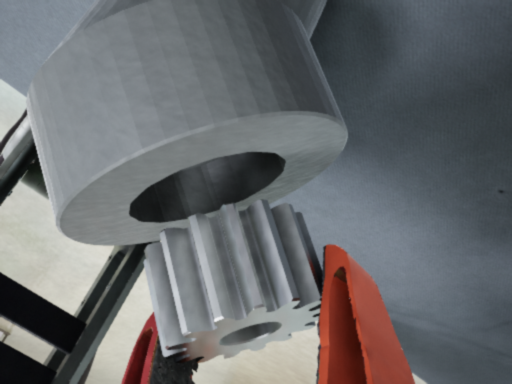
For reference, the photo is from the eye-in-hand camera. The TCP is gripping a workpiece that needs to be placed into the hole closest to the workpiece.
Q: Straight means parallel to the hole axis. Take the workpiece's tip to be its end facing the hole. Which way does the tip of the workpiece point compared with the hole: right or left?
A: Right
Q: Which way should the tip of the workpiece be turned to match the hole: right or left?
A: Left
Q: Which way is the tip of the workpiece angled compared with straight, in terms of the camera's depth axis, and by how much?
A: Away from the camera, 9.6°
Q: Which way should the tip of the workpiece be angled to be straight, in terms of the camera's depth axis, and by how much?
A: Toward the camera, 9.6°
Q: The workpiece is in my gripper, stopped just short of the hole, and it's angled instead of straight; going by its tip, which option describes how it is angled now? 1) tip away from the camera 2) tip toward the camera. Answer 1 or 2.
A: 1
